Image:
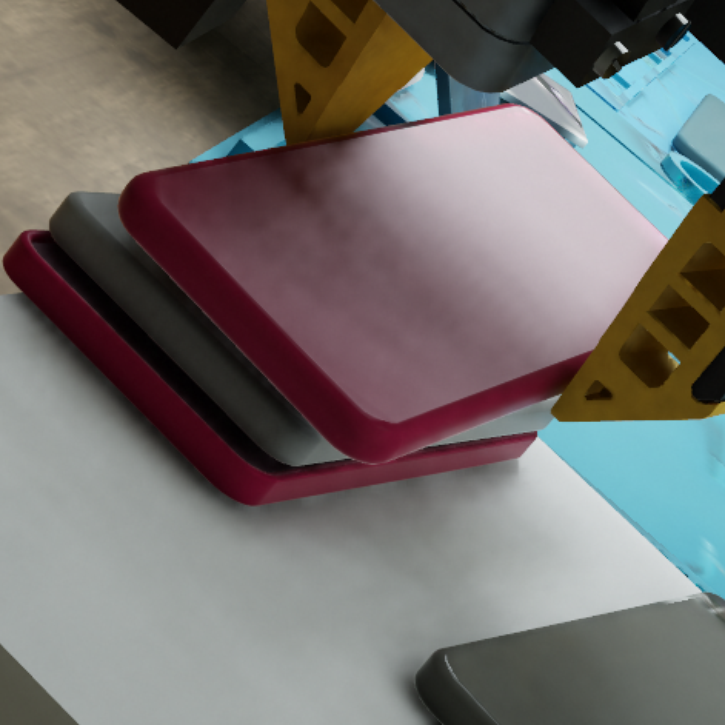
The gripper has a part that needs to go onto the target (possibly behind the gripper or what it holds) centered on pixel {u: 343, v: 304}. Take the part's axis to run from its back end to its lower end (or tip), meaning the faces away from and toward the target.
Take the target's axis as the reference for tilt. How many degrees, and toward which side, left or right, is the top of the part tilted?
2.3 degrees, left

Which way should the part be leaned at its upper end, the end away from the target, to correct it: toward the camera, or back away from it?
Back away from it

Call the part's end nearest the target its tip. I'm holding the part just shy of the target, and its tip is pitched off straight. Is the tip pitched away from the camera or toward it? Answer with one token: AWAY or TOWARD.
AWAY

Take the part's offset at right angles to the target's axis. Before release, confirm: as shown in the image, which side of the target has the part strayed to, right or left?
Right

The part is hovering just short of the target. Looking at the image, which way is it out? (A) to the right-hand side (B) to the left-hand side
A

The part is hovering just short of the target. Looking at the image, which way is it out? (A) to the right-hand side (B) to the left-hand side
A

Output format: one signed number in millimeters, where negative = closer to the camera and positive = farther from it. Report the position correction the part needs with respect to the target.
8.8

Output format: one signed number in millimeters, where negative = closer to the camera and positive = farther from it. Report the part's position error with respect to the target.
-8.8
